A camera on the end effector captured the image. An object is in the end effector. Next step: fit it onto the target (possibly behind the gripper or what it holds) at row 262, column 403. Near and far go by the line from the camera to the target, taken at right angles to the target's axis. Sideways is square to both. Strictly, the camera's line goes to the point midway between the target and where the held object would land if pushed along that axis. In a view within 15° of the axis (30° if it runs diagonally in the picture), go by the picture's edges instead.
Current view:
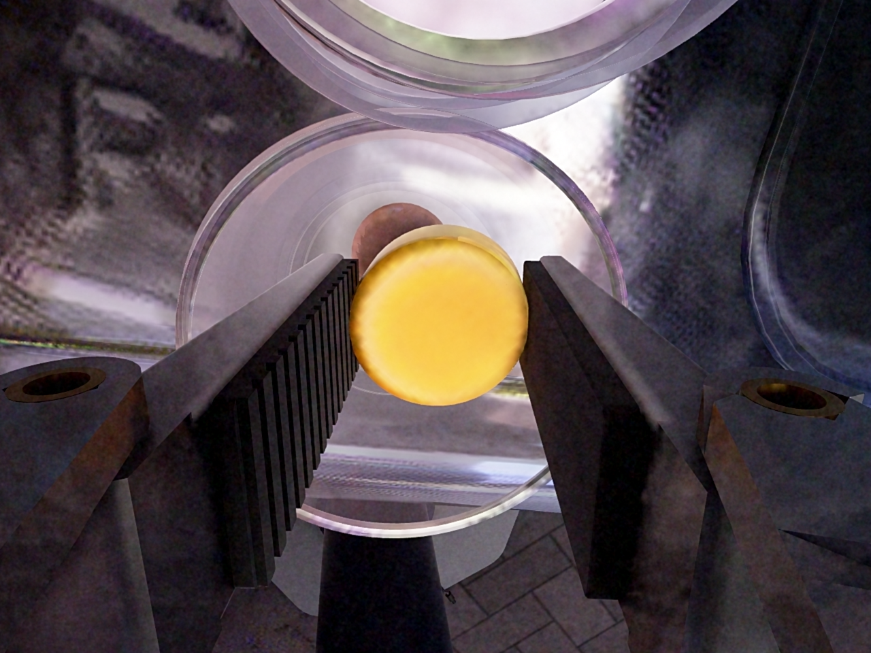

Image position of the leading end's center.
[440, 304]
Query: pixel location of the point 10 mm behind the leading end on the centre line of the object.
[440, 321]
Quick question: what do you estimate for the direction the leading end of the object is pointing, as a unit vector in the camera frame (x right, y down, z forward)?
[0.01, -0.34, 0.94]
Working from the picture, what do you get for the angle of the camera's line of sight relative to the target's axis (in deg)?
14°
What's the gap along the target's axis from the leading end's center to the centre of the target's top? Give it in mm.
Can't tell exactly when looking along the axis: roughly 19 to 33 mm. A look from the side would settle it.
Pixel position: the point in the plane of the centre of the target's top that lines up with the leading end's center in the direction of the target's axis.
[426, 274]
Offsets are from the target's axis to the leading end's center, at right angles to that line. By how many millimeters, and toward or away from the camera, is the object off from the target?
5 mm away from the camera.
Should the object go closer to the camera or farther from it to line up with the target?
Closer
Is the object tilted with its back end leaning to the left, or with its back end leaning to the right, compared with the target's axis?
Left
